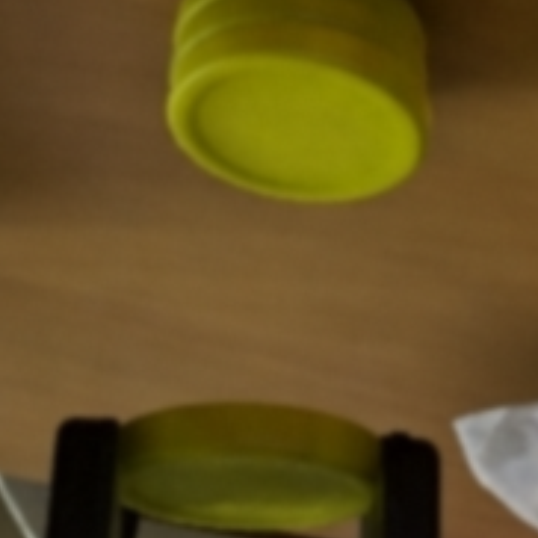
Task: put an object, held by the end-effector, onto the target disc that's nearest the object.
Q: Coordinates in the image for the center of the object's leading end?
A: [248, 448]

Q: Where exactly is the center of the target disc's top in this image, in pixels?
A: [296, 136]

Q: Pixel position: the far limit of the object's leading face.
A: [241, 487]

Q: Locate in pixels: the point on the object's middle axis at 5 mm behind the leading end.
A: [246, 490]

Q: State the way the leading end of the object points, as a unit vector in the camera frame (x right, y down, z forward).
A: [0.03, -0.96, 0.27]

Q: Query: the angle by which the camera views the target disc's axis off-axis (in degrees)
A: 56°

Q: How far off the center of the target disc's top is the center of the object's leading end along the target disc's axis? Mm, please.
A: 38 mm

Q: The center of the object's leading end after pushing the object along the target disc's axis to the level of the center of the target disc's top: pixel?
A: [295, 162]

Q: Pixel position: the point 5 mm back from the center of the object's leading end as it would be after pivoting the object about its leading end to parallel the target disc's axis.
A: [241, 490]

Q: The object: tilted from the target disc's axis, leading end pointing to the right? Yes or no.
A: No

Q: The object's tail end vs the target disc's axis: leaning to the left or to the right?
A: Right

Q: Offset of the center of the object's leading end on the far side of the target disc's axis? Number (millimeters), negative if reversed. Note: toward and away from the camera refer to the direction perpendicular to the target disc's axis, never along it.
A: 6
